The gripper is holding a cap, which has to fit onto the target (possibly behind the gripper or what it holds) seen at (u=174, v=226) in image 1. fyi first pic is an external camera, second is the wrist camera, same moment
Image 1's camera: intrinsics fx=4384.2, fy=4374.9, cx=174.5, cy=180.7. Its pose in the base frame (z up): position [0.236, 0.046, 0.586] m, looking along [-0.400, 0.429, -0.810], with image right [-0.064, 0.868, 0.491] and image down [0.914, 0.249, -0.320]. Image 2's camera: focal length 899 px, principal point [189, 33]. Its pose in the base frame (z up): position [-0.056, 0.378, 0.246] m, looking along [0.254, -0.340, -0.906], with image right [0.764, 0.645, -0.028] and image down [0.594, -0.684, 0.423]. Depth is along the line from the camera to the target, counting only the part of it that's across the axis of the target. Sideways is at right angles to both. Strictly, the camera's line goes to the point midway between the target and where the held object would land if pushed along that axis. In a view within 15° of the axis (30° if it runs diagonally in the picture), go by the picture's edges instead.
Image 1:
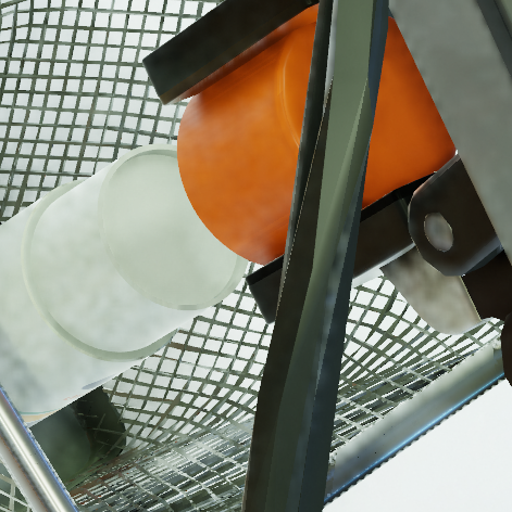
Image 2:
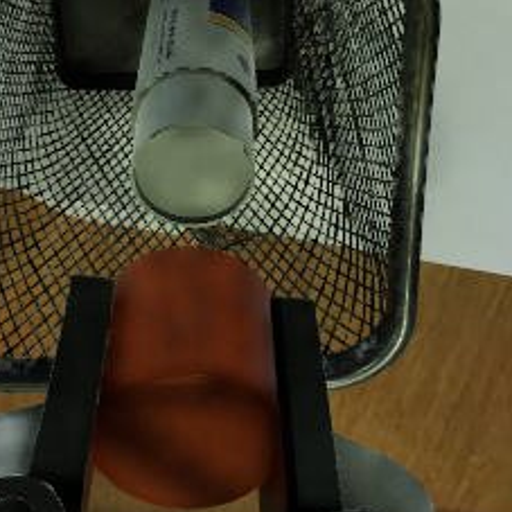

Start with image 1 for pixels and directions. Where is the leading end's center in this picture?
[267, 168]

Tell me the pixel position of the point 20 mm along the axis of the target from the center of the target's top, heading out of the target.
[249, 179]

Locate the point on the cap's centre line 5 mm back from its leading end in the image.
[287, 156]

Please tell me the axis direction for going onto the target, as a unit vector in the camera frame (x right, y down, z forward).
[-0.49, 0.32, 0.81]

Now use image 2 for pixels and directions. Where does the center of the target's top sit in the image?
[192, 176]

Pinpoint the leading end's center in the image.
[189, 314]

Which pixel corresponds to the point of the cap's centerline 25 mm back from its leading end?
[185, 444]

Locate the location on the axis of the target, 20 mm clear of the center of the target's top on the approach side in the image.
[189, 243]

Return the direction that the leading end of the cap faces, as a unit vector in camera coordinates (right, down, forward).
[0.02, -0.42, 0.91]

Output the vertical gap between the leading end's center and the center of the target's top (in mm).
31.5 mm

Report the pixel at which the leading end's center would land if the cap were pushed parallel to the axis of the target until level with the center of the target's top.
[193, 198]

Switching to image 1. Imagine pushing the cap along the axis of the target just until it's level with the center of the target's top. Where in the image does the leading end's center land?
[149, 243]

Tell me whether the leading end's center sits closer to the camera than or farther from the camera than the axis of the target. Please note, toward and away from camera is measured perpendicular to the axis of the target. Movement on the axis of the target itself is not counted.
closer

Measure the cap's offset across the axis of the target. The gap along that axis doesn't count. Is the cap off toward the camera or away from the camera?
toward the camera
